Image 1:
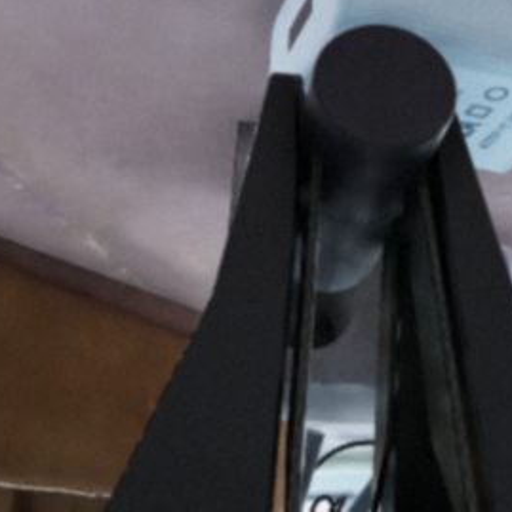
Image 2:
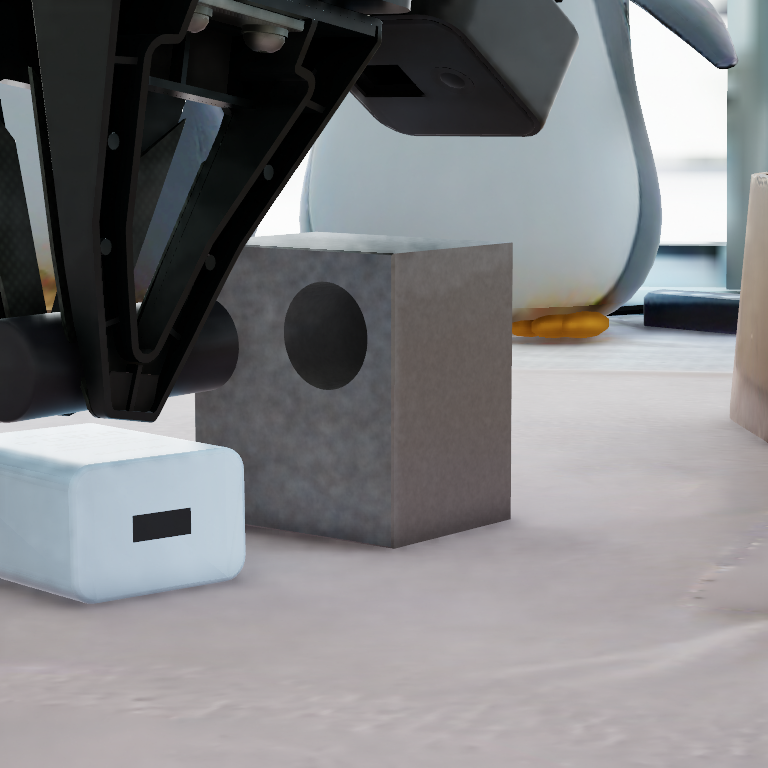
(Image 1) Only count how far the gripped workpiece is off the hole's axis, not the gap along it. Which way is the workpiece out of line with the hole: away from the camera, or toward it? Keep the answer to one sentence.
It is out of line toward the camera.
